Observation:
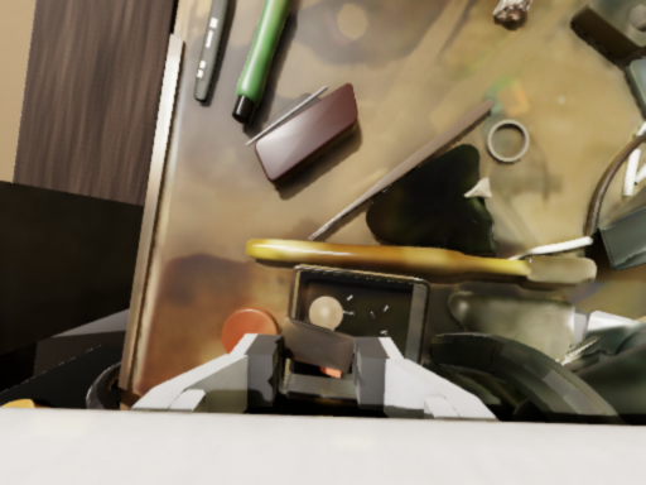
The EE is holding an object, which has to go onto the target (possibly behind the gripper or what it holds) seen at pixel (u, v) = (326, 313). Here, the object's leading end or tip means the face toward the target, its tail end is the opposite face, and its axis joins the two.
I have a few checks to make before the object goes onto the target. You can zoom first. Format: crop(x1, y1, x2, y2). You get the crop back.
crop(250, 260, 390, 400)
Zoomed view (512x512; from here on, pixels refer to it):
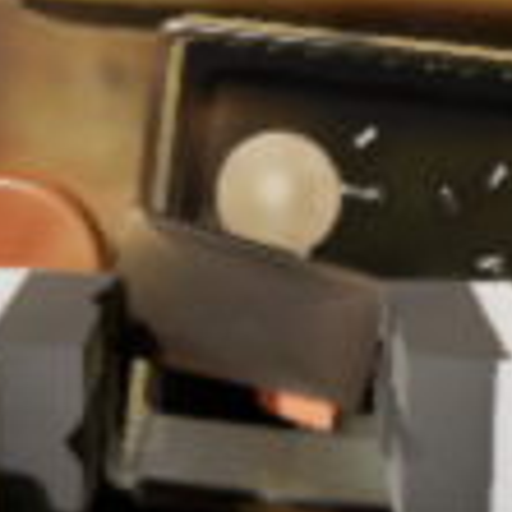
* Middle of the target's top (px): [278, 196]
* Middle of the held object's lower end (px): [248, 304]
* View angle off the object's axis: 29.0 degrees
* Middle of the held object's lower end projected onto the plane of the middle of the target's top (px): [255, 195]
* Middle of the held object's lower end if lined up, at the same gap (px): [281, 306]

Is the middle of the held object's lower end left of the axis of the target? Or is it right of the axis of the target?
Left
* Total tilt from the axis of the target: 1.3 degrees
